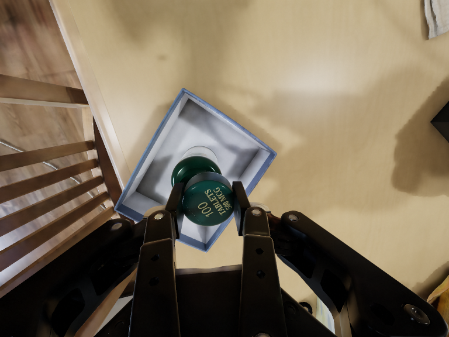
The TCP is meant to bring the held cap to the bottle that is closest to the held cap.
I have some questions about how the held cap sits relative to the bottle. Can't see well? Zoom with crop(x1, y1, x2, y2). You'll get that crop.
crop(150, 130, 270, 250)
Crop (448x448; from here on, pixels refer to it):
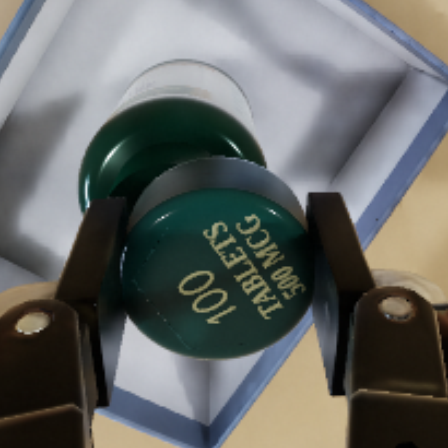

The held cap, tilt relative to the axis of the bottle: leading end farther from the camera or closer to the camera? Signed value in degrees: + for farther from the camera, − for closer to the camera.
-7

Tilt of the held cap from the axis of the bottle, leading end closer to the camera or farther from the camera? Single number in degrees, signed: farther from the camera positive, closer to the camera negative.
-7

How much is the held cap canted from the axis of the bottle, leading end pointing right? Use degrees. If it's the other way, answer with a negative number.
1

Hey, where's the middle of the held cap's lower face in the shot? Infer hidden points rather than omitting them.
(218, 237)

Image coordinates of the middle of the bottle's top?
(169, 229)

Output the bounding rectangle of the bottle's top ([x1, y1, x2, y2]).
[99, 164, 237, 291]

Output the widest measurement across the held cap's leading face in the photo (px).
179 px

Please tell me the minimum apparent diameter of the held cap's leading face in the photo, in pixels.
156 px

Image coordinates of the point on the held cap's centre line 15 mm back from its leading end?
(218, 275)

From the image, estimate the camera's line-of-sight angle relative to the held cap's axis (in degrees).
30 degrees

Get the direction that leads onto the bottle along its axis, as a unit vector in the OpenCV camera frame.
[-0.10, -0.26, 0.96]

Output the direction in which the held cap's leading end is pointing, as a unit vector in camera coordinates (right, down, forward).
[-0.08, -0.37, 0.92]

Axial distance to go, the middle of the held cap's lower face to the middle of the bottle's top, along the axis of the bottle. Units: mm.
4.7 mm

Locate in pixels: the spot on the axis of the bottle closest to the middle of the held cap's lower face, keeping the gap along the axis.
(168, 238)

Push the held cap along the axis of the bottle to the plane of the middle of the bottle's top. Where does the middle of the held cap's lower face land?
(218, 229)

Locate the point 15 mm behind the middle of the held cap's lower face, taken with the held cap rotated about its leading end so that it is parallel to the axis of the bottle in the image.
(219, 268)
